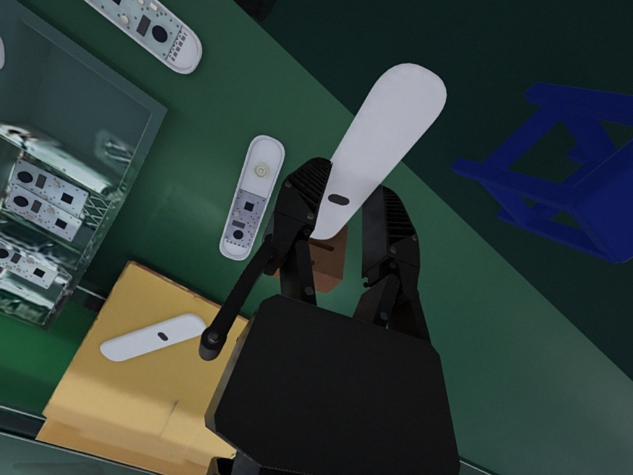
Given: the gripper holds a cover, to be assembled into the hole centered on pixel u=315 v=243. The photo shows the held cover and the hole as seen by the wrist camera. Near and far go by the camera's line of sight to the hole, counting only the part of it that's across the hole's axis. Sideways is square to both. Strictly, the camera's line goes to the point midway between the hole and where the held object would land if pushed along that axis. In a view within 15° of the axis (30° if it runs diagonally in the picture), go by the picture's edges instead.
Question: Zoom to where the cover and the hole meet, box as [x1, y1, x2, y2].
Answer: [220, 120, 380, 280]
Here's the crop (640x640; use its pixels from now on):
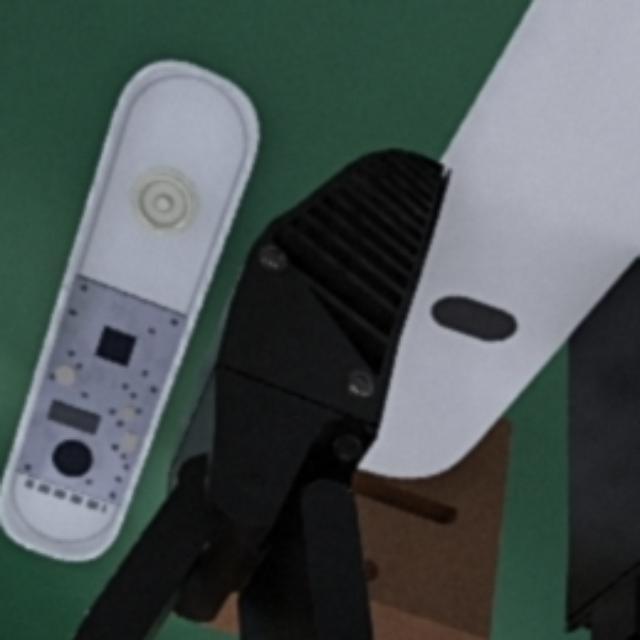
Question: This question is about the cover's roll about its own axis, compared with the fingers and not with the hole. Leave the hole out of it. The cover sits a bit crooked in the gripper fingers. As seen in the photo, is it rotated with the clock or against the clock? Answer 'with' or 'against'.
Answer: against
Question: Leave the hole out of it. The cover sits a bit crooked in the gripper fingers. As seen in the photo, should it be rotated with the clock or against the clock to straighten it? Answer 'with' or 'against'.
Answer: with
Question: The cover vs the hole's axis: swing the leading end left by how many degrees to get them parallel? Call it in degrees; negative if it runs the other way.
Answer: 0
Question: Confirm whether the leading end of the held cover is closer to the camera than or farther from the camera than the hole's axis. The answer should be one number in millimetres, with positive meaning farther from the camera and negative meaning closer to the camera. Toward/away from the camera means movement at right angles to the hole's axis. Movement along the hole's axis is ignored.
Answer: 0.1
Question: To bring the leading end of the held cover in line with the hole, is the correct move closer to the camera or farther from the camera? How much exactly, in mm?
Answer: Closer, 0.1 mm
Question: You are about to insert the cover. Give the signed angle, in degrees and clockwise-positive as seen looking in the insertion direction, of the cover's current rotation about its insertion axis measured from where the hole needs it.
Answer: -5°
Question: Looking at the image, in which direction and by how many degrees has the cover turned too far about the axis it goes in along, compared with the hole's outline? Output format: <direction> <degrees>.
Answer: counterclockwise 5
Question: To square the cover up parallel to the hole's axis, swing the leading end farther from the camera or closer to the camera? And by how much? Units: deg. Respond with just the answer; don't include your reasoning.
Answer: 0°
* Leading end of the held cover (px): [361, 464]
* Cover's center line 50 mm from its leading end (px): [454, 336]
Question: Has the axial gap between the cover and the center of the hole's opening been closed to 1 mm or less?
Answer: No
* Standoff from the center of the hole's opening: 3.9 mm
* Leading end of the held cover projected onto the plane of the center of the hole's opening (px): [355, 472]
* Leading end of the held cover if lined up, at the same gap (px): [387, 483]
